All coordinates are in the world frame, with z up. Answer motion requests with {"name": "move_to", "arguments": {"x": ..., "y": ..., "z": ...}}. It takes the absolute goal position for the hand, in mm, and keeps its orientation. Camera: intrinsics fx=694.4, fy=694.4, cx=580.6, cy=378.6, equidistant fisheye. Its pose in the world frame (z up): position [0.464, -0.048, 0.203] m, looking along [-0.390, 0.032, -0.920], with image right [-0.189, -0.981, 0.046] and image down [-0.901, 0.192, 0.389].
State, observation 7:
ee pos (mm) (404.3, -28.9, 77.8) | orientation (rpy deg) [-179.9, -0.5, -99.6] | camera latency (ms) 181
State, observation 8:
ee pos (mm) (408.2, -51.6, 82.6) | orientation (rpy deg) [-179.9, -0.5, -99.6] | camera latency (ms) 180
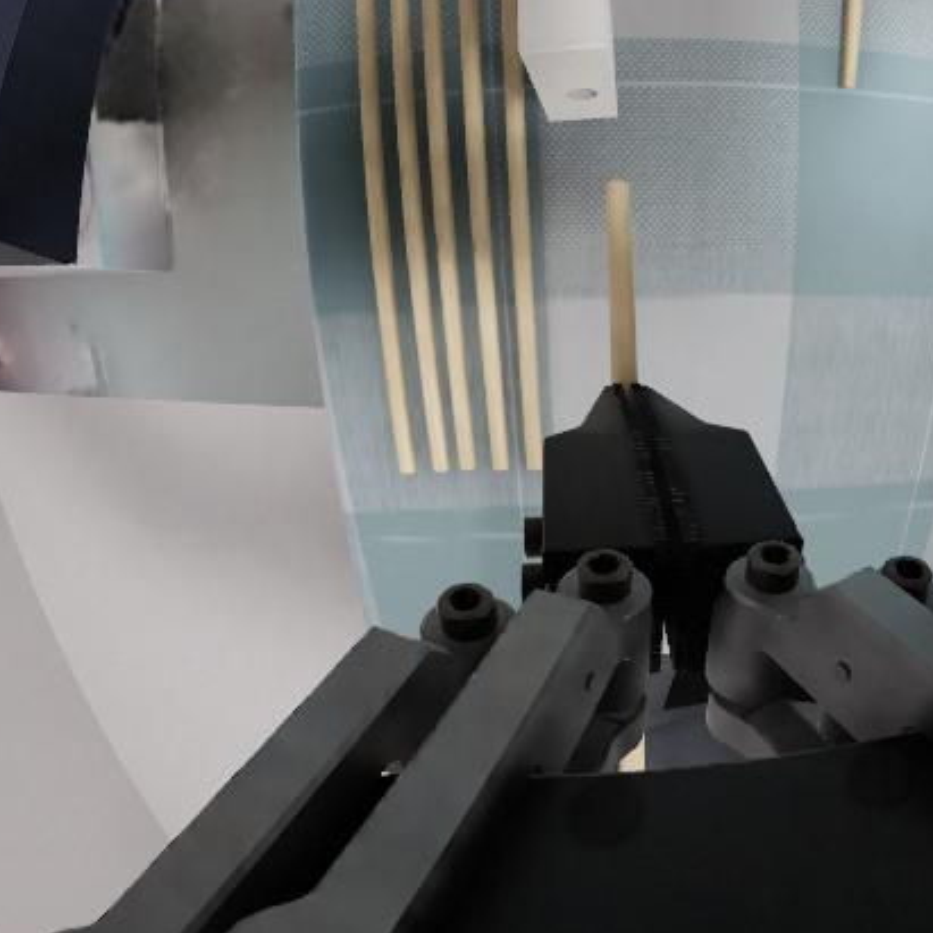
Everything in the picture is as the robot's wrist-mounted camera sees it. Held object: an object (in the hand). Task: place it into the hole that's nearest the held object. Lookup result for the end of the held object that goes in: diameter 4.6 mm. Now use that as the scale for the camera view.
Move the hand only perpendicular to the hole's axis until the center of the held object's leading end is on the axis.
{"name": "move_to", "arguments": {"x": 405.8, "y": -45.8, "z": 74.5}}
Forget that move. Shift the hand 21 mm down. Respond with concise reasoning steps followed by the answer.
Now at (408.2, -51.6, 82.6)
Move by (0.0, 0.0, -21.0)
x: 408.2 + 0.0 = 408.2
y: -51.6 + 0.0 = -51.6
z: 82.6 - 21.0 = 61.6
Final answer: {"name": "move_to", "arguments": {"x": 408.2, "y": -51.6, "z": 61.6}}
